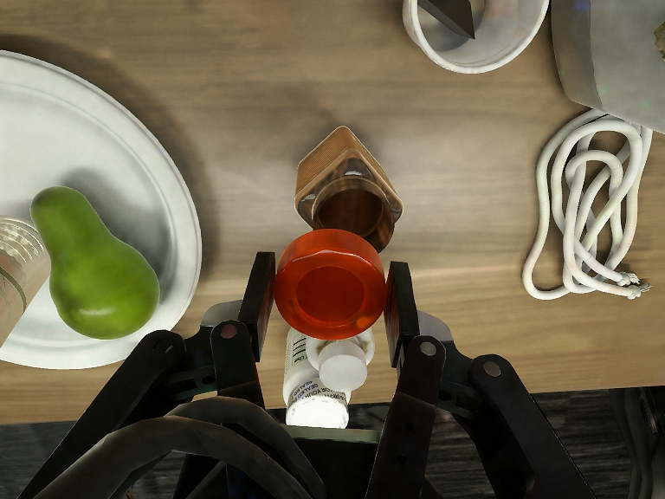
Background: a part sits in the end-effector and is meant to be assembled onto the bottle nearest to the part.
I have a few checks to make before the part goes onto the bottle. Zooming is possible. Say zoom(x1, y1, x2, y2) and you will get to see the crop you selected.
zoom(200, 120, 450, 370)
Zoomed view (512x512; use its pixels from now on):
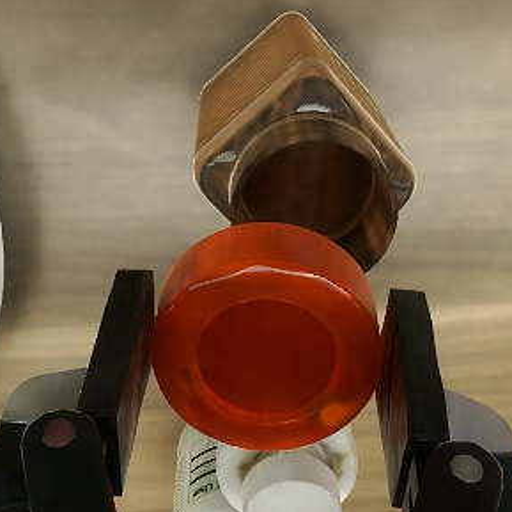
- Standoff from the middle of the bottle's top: 23 mm
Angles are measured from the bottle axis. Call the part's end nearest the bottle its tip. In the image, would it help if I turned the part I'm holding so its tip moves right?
No
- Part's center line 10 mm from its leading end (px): (267, 348)
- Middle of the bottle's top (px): (314, 215)
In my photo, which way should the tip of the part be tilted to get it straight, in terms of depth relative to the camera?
Away from the camera
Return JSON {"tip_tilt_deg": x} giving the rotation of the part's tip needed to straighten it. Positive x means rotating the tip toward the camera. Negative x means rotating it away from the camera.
{"tip_tilt_deg": -3}
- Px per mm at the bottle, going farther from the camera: 4.2
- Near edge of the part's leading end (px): (250, 221)
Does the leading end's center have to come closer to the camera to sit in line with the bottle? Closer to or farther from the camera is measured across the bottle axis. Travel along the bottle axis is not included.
Yes
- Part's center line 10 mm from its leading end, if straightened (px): (269, 345)
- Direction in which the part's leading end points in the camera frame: [0.01, -0.48, 0.87]
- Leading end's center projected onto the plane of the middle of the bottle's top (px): (263, 270)
